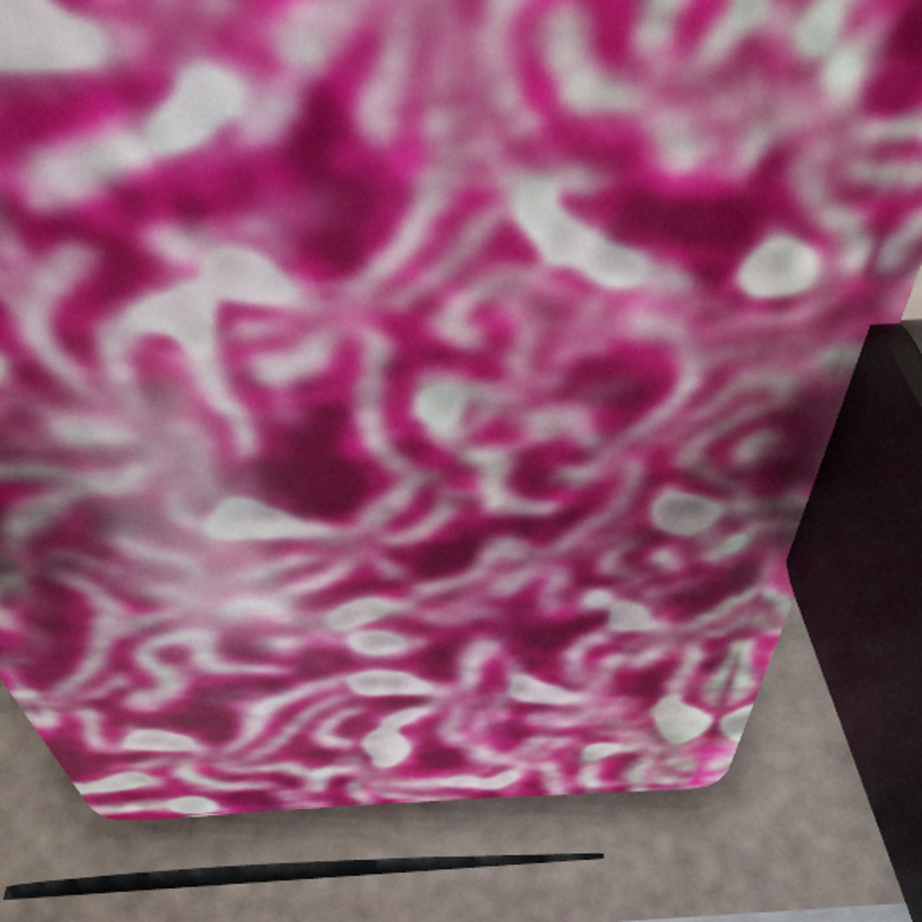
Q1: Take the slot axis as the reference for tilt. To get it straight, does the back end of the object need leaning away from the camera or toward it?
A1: Away from the camera
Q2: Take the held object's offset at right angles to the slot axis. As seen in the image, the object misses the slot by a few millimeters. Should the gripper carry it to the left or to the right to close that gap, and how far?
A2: To the left, 11.0 mm
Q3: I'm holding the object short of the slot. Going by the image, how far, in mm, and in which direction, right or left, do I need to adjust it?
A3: 11.0 mm, left
